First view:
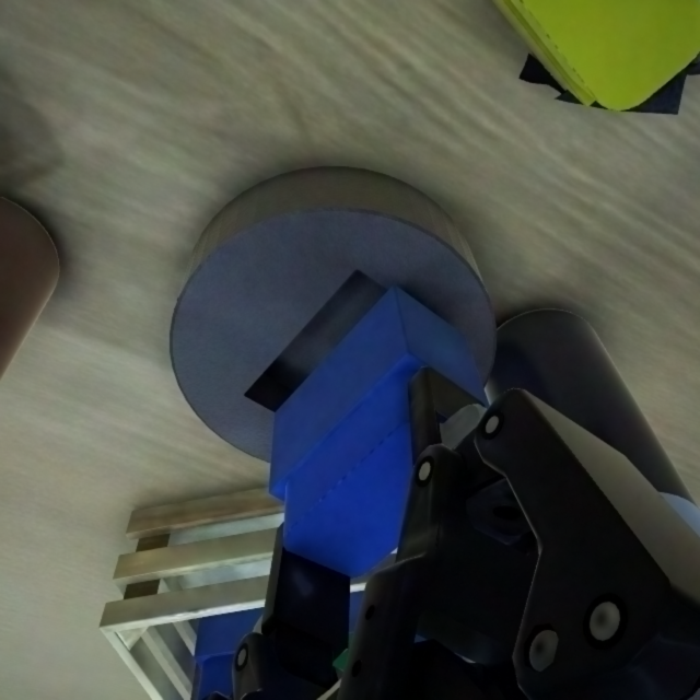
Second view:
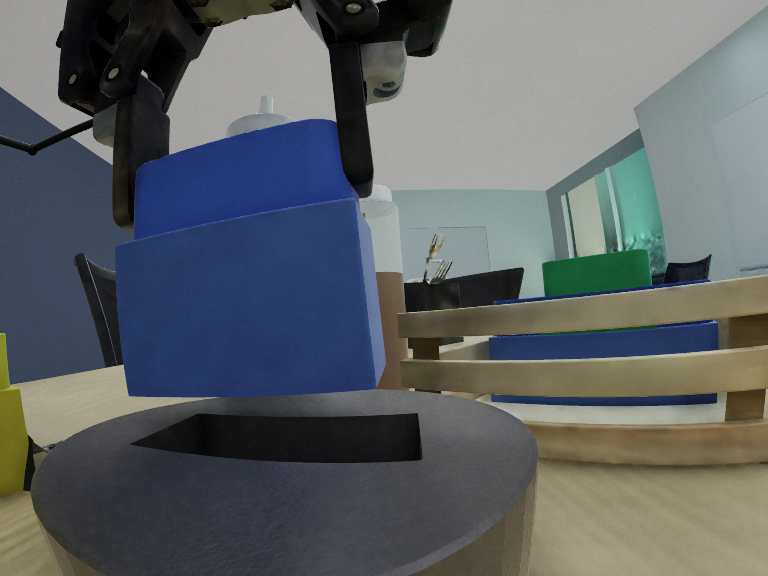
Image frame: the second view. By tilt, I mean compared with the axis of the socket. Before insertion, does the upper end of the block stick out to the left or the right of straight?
left

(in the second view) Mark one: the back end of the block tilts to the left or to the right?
left

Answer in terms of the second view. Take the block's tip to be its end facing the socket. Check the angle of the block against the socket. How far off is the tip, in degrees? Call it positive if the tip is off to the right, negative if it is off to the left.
+3.1°

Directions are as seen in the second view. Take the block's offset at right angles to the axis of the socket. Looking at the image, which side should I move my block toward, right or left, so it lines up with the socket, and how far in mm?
Right, 3.6 mm

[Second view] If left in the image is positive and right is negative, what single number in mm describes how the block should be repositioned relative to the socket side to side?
-3.6 mm

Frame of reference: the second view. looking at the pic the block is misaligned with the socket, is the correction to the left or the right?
to the right

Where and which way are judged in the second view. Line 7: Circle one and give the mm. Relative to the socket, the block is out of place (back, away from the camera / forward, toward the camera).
Back, away from the camera, 9.8 mm

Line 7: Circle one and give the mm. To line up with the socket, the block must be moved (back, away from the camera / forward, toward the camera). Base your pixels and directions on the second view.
Forward, toward the camera, 9.8 mm

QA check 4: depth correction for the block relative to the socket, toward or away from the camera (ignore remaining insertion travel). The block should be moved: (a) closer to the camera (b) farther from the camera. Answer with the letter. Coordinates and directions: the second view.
a
